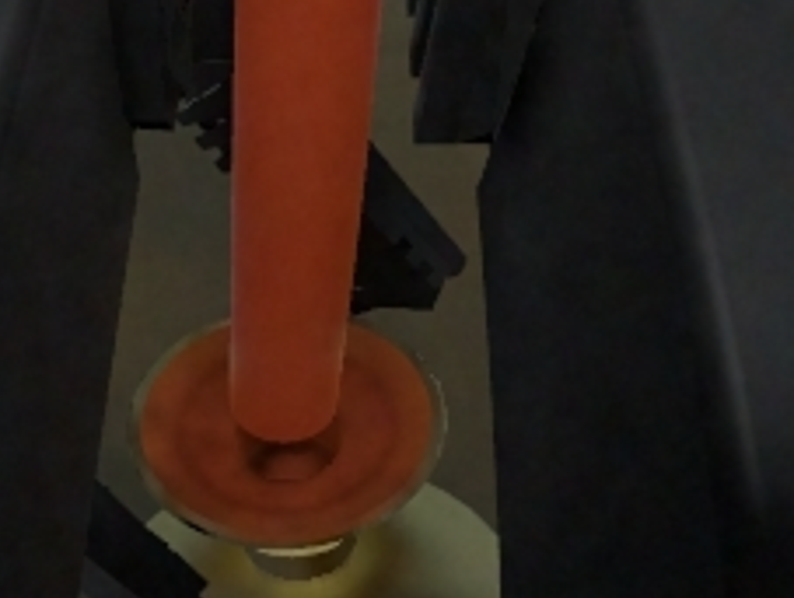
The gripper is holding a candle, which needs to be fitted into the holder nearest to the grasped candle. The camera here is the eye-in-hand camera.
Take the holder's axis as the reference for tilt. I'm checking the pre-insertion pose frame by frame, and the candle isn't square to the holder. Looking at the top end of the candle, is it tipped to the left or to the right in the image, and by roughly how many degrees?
To the right, about 5°
